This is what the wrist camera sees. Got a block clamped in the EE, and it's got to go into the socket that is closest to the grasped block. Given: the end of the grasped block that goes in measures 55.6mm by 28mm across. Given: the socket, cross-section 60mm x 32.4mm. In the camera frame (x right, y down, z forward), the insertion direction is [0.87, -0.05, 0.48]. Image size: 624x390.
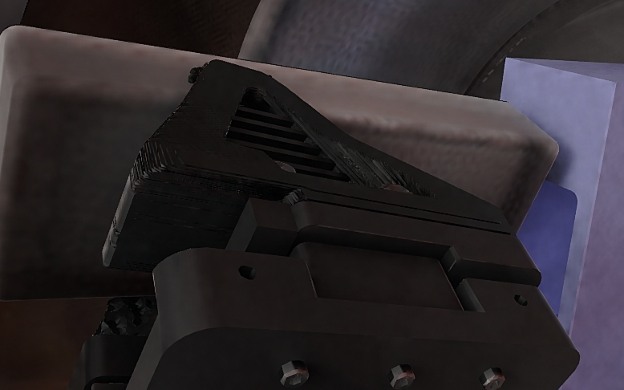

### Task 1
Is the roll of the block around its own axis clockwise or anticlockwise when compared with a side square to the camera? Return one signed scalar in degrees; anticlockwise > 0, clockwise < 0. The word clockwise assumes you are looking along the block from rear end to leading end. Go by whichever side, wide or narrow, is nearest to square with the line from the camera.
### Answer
-31.4

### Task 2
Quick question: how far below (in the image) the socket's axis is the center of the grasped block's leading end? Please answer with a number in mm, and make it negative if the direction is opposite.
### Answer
-24.0

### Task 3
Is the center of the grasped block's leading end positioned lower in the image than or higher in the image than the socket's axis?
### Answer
higher

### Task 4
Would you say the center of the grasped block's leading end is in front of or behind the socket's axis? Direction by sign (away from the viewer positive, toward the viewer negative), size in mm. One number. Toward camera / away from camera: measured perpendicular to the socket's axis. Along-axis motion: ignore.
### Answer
-4.0

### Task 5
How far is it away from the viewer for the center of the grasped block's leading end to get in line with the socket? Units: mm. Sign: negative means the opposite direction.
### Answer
+4.0

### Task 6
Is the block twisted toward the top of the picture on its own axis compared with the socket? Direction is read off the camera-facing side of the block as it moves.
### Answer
no

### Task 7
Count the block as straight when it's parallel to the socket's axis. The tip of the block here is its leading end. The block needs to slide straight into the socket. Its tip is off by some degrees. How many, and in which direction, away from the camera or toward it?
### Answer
7.3 degrees, away from the camera.

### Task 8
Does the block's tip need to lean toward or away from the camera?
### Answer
It needs to lean toward the camera.

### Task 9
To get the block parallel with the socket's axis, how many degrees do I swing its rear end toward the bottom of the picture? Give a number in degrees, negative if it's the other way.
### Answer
+4.2

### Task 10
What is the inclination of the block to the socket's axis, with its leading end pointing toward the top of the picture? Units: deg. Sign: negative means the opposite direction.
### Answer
-4.2

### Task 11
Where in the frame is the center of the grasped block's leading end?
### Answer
(503, 195)

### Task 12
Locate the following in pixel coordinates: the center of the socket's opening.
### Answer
(533, 264)

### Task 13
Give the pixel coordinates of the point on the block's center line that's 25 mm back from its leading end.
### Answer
(444, 192)

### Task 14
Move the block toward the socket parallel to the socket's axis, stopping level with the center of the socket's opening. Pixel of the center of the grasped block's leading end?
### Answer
(534, 193)

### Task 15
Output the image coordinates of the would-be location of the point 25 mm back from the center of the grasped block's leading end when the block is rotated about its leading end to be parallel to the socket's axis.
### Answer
(439, 199)

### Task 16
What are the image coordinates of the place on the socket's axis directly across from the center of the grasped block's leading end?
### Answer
(502, 267)

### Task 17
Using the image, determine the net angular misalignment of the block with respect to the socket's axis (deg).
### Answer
8.5
